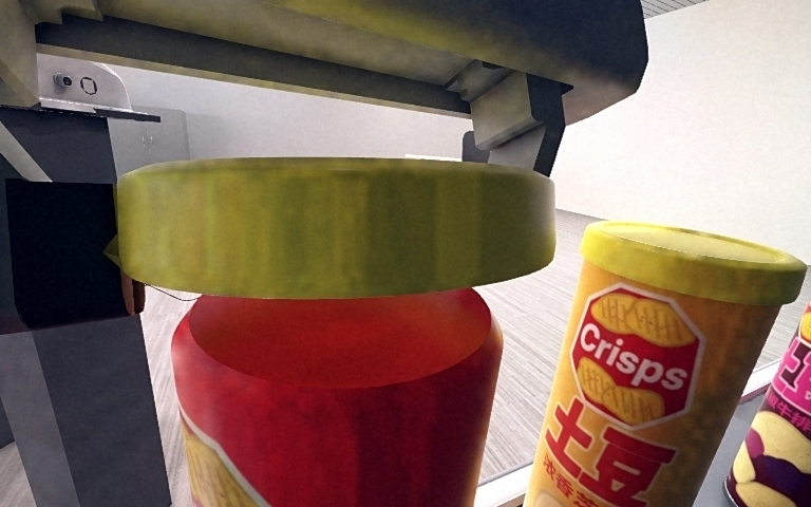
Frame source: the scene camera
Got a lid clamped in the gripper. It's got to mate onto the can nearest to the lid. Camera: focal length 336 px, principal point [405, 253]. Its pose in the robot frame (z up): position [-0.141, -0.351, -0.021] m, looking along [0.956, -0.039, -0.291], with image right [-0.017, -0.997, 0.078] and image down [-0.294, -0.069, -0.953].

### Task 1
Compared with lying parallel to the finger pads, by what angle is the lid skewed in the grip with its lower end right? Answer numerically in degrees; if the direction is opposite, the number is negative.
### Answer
0
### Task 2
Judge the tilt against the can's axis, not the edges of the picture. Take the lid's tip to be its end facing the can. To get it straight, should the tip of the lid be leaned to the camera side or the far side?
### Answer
Lean it 8° to the far side.
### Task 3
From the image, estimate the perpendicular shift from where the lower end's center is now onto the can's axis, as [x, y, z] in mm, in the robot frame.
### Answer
[4.2, 1.4, 0.0]
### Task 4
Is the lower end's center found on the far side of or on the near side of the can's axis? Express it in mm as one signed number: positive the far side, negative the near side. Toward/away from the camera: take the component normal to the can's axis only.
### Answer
-4.3
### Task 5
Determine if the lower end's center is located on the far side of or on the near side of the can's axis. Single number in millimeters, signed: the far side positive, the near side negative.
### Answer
-4.3
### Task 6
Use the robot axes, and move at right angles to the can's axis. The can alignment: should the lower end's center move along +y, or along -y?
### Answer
+y
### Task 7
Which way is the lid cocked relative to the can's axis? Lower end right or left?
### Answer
Right
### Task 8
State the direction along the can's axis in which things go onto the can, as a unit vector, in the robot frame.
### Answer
[0.00, 0.00, -1.00]
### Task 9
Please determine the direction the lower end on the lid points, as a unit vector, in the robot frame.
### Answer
[-0.13, -0.07, -0.99]
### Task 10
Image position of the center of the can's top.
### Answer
[351, 295]
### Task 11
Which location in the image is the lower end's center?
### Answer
[357, 246]
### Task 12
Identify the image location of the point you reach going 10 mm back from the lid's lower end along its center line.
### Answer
[356, 195]
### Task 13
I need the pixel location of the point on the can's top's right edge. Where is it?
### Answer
[486, 297]
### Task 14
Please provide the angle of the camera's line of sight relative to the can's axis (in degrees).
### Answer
66°
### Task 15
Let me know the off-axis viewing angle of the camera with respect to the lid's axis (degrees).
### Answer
82°
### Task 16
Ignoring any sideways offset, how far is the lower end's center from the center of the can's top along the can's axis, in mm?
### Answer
12.7 mm
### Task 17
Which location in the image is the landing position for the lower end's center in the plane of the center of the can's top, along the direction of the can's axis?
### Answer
[355, 303]
